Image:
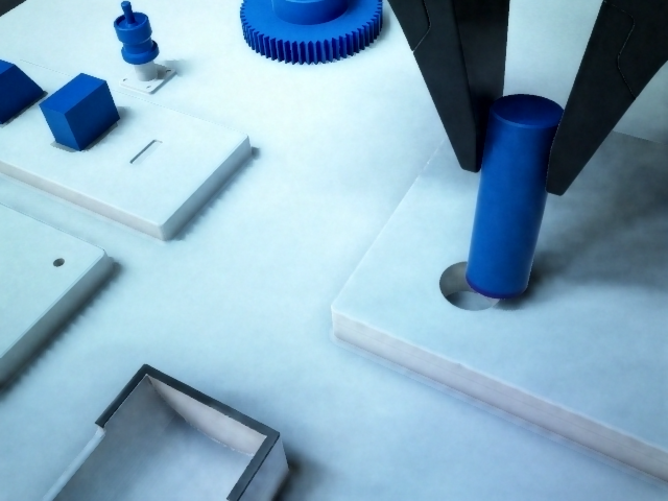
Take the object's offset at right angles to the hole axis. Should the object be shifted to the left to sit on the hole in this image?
Yes
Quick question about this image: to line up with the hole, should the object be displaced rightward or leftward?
It should be displaced leftward.
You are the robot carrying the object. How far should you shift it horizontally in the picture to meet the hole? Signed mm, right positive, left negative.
-6 mm
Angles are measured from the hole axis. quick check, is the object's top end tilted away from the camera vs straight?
yes
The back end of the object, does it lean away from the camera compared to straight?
Yes
